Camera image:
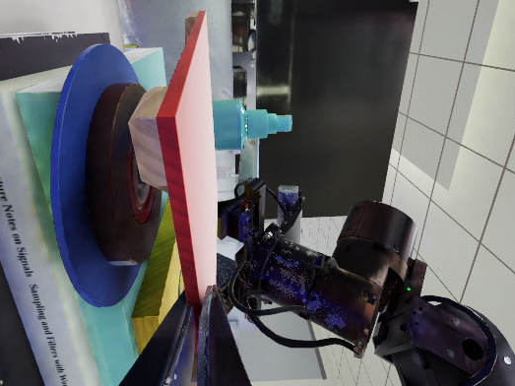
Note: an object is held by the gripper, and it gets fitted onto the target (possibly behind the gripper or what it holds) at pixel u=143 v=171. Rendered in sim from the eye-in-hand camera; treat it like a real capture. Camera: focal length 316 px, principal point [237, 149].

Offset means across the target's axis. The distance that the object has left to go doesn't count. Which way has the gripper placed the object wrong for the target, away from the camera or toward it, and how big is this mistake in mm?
Toward the camera, 19.6 mm.
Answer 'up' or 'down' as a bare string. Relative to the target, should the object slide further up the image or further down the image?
up
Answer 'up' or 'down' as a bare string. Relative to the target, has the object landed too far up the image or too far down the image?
down
